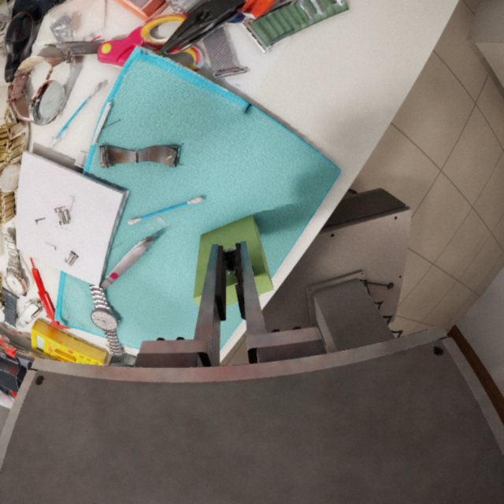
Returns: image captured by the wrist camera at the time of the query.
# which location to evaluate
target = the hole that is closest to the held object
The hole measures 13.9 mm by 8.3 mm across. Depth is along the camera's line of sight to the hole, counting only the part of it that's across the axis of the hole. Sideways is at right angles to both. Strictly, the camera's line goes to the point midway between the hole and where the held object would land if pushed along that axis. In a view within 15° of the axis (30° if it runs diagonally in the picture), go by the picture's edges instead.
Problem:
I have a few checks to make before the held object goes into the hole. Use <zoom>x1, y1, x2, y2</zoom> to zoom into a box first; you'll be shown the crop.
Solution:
<zoom>190, 240, 290, 340</zoom>
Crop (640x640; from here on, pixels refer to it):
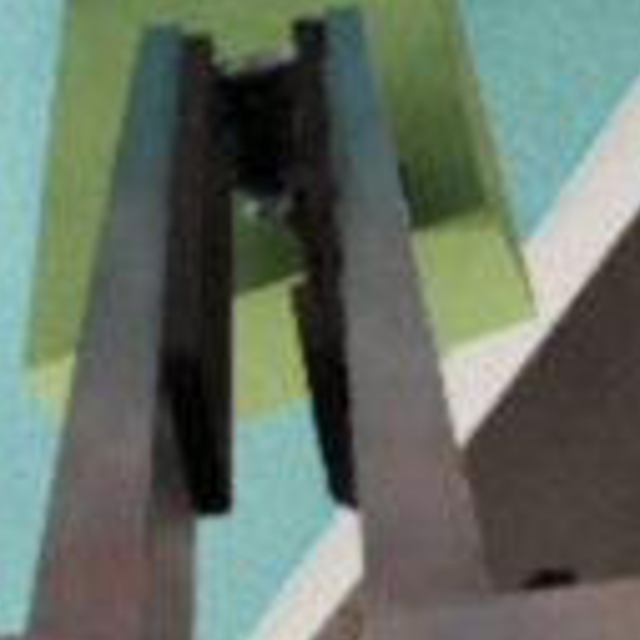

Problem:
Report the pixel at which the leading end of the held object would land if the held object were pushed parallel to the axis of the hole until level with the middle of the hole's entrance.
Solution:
(288, 217)

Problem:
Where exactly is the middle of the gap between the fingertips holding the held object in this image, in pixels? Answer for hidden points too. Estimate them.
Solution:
(261, 104)

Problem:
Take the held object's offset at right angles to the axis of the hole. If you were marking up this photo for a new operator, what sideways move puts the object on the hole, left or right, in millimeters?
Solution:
Right, 5.5 mm

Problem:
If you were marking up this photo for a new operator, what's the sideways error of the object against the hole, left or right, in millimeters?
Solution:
Left, 5.5 mm

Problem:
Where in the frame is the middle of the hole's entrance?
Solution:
(343, 208)

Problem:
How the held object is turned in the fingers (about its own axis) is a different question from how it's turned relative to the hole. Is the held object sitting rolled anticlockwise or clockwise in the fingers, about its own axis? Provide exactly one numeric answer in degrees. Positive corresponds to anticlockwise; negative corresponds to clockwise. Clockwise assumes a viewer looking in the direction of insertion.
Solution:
6

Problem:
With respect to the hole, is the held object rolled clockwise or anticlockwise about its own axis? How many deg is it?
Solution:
4° anticlockwise

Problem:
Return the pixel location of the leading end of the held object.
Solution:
(282, 207)

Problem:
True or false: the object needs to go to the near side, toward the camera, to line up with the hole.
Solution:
True

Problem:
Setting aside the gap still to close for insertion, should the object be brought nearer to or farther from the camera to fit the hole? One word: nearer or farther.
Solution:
nearer

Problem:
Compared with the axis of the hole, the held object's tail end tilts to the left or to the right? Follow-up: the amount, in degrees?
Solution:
10° right

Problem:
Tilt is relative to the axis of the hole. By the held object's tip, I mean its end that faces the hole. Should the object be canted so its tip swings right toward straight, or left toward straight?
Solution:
Right

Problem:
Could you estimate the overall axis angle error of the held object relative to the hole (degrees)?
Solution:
10
